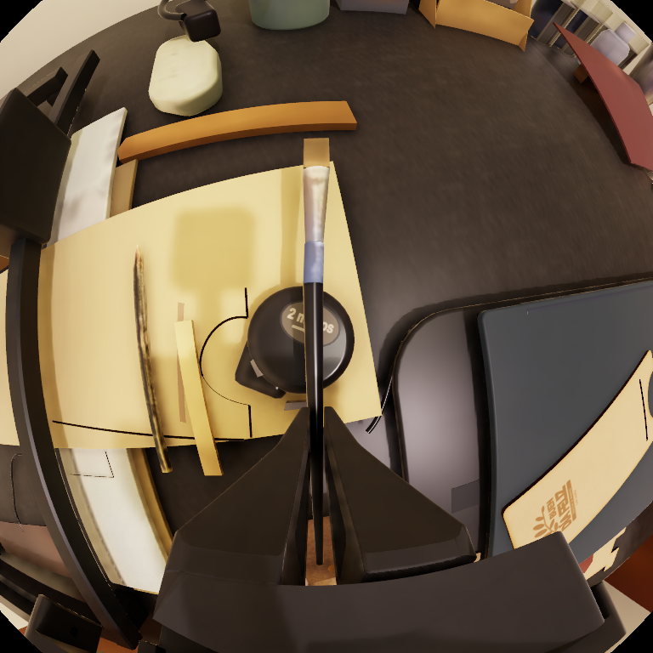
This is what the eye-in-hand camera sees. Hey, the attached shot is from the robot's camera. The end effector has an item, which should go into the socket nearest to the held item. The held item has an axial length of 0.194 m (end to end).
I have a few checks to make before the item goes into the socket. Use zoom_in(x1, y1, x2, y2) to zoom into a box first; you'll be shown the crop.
zoom_in(280, 500, 380, 600)
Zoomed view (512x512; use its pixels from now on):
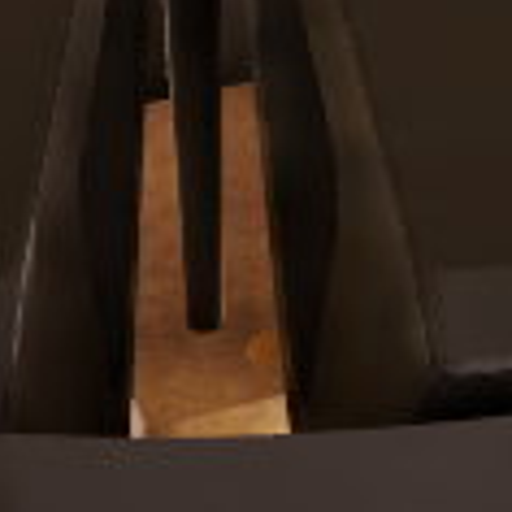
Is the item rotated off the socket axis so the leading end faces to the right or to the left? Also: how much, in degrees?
left, 4°
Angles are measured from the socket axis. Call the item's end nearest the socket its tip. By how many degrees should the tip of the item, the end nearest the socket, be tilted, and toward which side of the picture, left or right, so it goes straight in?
4° to the right
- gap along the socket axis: 2 mm
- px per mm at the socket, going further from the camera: 6.6
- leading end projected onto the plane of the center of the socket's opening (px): (206, 336)
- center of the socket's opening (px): (281, 348)
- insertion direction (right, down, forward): [0.08, 0.99, -0.08]
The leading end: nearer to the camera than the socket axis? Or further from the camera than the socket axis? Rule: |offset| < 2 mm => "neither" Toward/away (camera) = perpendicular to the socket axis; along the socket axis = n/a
further
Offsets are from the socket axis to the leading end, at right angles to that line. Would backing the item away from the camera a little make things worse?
Yes
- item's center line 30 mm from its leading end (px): (199, 76)
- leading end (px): (204, 321)
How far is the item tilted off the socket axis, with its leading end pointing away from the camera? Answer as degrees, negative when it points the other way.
3
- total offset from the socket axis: 7 mm
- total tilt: 5°
